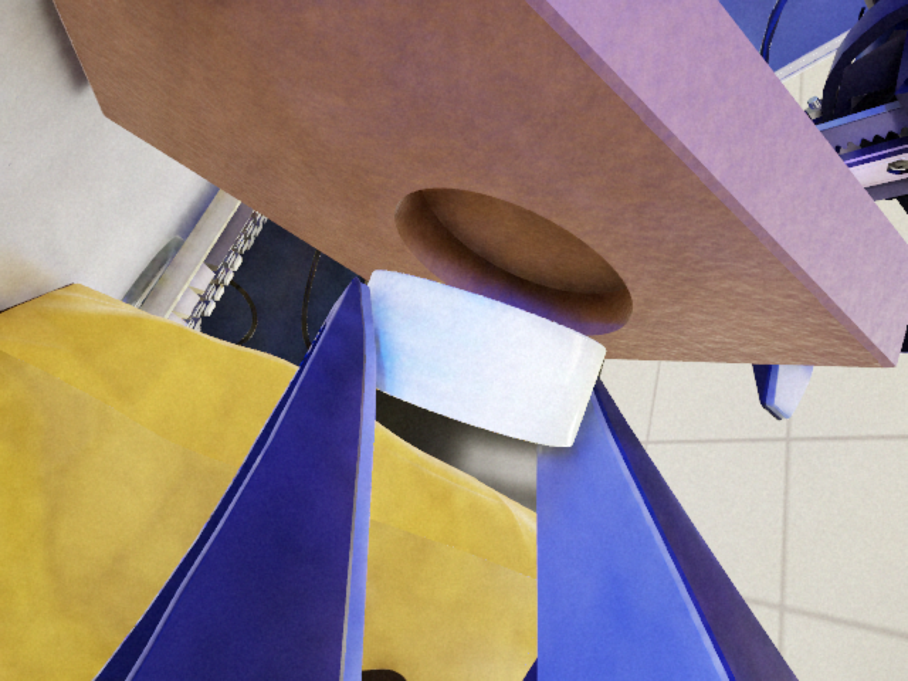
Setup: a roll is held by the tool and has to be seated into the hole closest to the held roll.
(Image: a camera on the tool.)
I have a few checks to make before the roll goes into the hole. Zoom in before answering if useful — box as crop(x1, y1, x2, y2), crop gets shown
crop(300, 0, 810, 510)
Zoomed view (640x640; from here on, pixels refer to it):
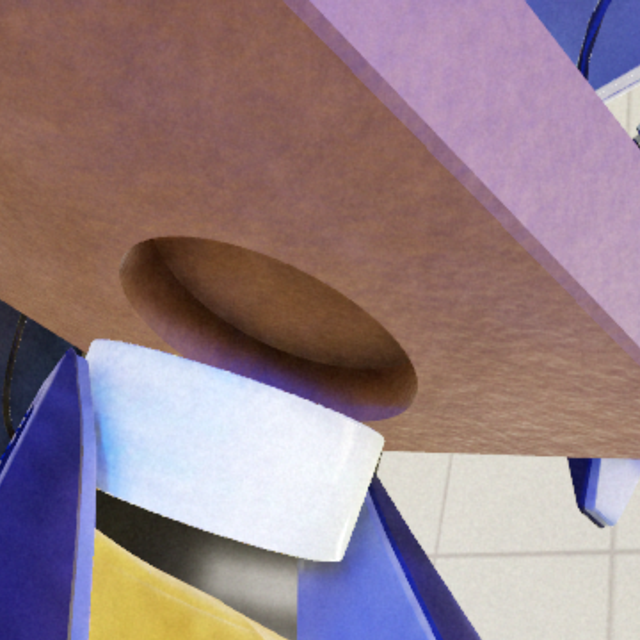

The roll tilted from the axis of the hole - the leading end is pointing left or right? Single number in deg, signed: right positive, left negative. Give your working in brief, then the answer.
Leading end at [236, 391]
10 mm back along its center line: [215, 455]
If it were straight, that would be at [208, 451]
The difference has a component of 8.1 px right
At about 6.82 px/mm, that's 8.1 / 6.82 = 1.2 mm
Its rear end leans asin(1.2 / 10) = 7° that way, so its leading end points left
Answer: -7

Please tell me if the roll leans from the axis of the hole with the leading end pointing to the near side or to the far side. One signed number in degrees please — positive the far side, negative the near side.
-12

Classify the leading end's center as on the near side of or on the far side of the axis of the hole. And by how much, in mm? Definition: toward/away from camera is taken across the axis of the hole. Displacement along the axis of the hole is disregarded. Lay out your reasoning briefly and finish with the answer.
Leading end at [236, 391], hole at [260, 343]
Gap along the axis ≈ 8.8 mm
Pushed straight in, it lands at [260, 341]
Its miss has a component of 1.8 px to the near side
Scale that way ≈ 2.55 px/mm
Offset = 1.8 / 2.55 = 0.7 mm
Answer: Near side, 0.7 mm
